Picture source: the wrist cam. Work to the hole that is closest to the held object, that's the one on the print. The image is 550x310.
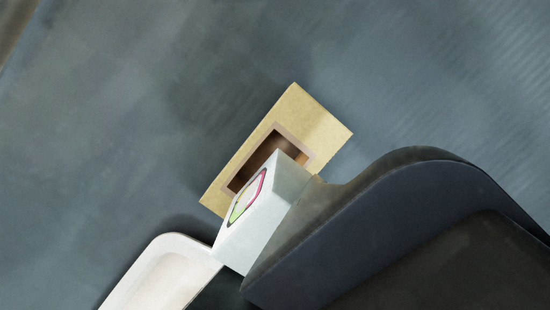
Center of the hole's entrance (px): (267, 172)
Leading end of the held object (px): (271, 186)
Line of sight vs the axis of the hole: 18 degrees
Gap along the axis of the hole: 8.5 mm
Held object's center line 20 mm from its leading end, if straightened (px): (271, 204)
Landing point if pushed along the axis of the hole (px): (271, 180)
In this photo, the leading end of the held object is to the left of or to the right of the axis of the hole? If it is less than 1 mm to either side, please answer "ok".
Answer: Right
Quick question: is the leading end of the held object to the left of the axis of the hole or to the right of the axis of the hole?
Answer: Right
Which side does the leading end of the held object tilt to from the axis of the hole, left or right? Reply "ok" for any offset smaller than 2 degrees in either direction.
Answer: Right
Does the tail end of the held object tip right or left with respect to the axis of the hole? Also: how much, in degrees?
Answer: 6 degrees left
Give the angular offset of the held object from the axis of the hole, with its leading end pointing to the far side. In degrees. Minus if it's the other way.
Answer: -11
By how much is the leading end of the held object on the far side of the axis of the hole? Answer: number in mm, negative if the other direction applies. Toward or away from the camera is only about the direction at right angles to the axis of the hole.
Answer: 4.6
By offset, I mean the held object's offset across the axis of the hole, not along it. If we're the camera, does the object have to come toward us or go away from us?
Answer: toward us
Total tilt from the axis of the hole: 12 degrees
